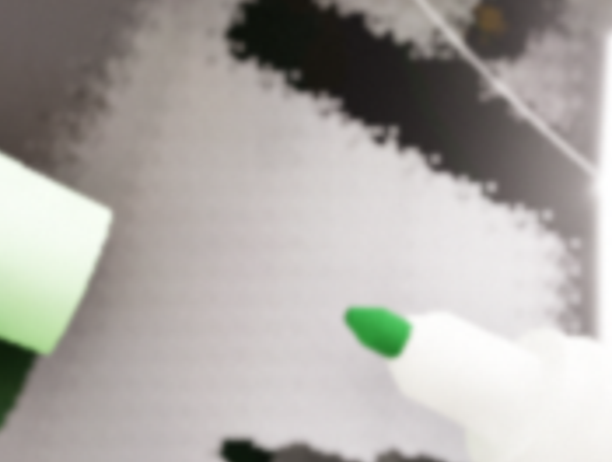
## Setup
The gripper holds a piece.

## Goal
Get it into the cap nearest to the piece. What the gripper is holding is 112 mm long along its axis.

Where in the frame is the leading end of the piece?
(346, 313)

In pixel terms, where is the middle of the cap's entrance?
(78, 282)

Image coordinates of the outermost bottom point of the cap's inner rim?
(49, 348)

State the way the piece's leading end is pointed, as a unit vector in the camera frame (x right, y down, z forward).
[-0.89, -0.45, -0.07]

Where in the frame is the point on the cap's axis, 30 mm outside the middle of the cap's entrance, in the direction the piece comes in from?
(350, 404)

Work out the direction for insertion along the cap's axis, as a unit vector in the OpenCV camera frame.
[-0.91, -0.41, -0.03]

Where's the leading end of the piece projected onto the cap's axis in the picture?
(309, 385)

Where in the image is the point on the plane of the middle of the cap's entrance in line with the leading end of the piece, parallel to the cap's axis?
(113, 208)

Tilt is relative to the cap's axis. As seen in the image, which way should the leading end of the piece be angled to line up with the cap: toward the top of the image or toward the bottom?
bottom

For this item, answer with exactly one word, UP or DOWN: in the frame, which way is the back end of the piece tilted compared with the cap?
DOWN

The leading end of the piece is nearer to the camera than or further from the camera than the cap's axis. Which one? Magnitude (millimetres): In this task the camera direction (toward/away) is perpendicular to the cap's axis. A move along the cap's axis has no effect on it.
Hard to tell from this view: probably between 14.0 mm nearer and 1.0 mm further. I'd look again from closer, or from another side.
